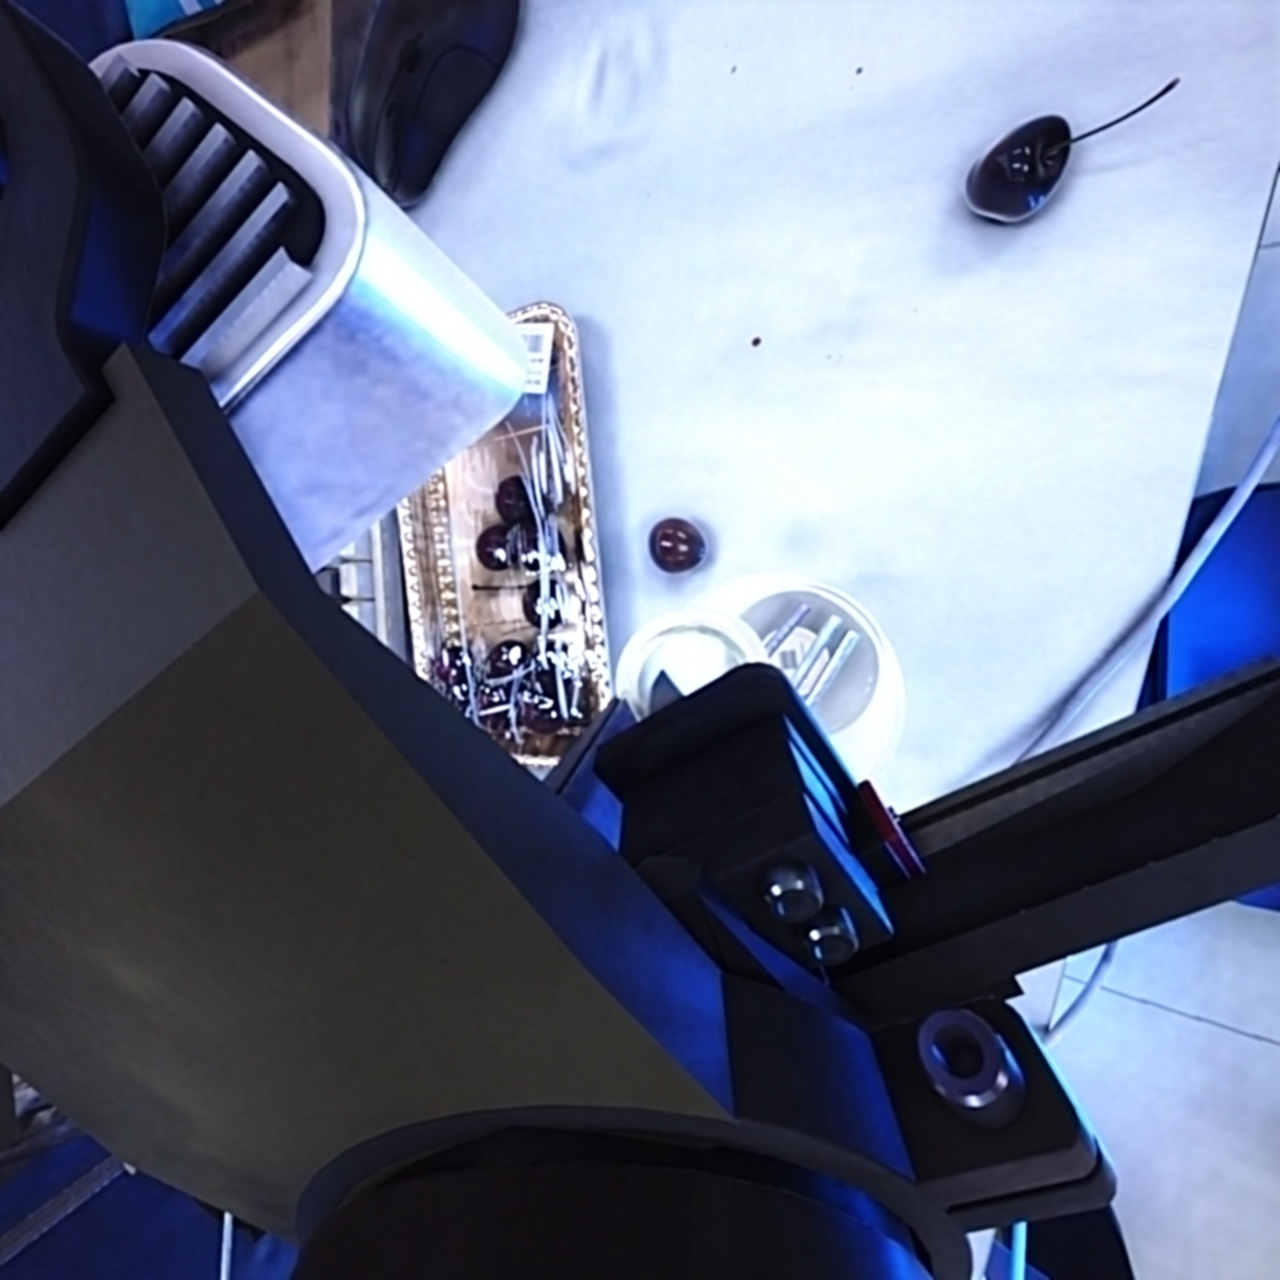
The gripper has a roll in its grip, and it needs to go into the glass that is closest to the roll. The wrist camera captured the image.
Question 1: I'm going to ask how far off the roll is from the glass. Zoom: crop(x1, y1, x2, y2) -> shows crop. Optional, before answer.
crop(440, 360, 1060, 980)
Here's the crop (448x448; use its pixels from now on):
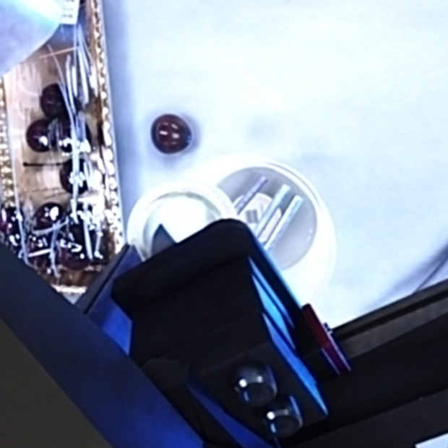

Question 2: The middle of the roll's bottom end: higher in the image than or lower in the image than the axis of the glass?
higher

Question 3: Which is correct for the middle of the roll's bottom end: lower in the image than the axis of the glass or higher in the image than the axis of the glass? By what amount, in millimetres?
8.5 mm higher

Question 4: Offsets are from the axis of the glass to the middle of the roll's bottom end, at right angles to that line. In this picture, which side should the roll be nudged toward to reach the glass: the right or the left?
It should be nudged toward the right.

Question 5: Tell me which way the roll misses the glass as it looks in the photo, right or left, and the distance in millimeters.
Left, 15.2 millimeters

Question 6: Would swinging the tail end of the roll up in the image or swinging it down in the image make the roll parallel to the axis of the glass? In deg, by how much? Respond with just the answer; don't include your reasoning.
1° up

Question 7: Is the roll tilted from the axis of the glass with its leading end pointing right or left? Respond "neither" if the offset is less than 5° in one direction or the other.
left

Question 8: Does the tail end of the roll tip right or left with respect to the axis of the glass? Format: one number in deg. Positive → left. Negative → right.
-11
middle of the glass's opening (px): (232, 244)
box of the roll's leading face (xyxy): [138, 178, 239, 277]
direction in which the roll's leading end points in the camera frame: [0.24, -0.12, 0.96]
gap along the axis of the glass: 16.3 mm
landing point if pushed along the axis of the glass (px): (198, 223)
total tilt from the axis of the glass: 11°
